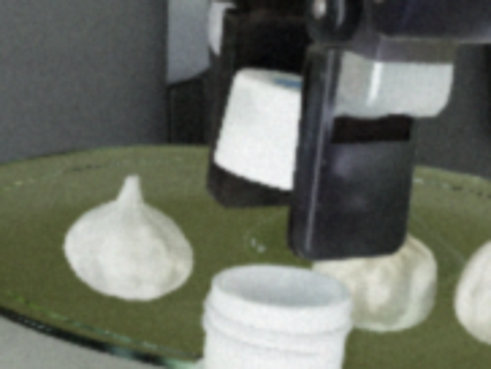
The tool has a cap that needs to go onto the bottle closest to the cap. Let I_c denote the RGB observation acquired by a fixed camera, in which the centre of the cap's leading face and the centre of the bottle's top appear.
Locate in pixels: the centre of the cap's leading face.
[294, 176]
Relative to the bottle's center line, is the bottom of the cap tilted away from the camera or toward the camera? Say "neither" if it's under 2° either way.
Toward
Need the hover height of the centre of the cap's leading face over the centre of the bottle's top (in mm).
21
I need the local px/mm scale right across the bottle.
5.4
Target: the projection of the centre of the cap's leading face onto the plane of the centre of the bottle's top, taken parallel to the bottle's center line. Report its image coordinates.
[281, 285]
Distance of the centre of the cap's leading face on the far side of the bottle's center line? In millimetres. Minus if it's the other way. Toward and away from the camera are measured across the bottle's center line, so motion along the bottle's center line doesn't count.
0
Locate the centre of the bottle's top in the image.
[282, 285]
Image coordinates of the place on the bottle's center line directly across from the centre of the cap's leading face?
[295, 176]
